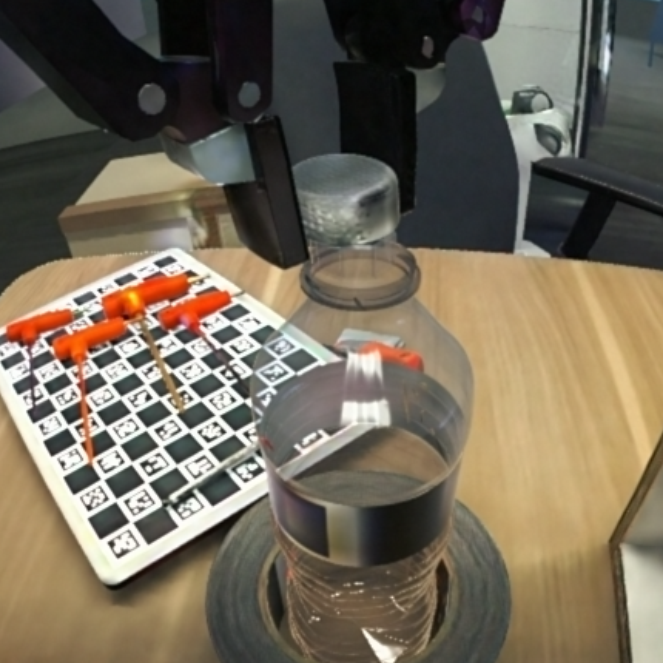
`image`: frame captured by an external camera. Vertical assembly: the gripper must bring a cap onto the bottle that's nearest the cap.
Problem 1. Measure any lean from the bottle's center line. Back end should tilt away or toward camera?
away
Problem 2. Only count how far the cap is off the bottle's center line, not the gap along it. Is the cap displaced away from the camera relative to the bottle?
Yes
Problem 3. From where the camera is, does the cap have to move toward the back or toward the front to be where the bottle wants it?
front
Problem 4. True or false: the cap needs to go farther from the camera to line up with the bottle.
False
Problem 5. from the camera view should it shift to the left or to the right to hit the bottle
to the right
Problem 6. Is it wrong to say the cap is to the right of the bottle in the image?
Yes
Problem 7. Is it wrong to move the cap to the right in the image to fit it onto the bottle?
No
